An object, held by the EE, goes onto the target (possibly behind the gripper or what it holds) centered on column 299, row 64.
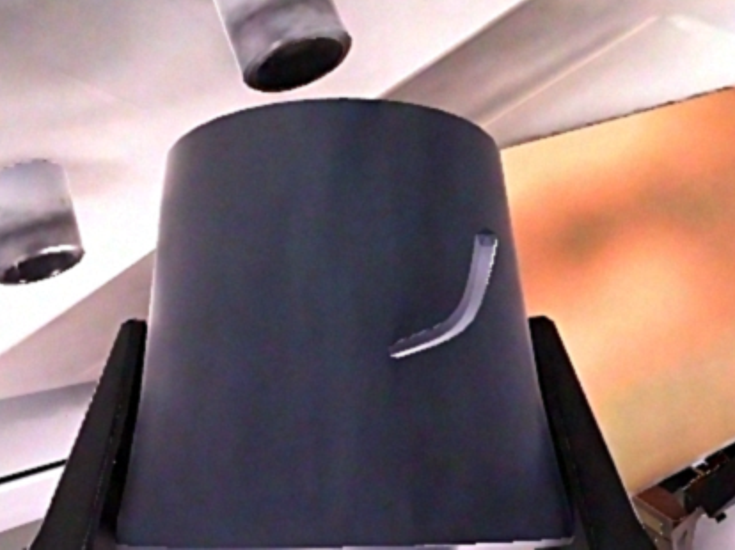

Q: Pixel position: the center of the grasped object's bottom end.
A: (332, 169)
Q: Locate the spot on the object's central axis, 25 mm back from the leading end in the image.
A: (337, 335)
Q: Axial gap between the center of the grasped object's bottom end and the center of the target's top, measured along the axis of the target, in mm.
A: 14 mm
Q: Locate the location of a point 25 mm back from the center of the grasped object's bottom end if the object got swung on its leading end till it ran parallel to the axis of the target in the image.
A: (394, 325)
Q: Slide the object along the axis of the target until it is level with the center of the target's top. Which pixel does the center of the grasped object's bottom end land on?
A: (301, 94)
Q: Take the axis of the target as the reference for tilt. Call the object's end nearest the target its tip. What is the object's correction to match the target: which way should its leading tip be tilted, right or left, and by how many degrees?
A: Left, 19 degrees
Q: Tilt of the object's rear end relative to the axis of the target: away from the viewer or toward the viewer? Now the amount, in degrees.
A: 5 deg toward
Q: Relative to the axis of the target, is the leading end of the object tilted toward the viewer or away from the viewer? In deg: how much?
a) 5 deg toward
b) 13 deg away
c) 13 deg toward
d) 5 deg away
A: d
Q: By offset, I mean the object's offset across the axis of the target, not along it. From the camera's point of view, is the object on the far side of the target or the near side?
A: The far side
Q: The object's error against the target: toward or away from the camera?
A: Away
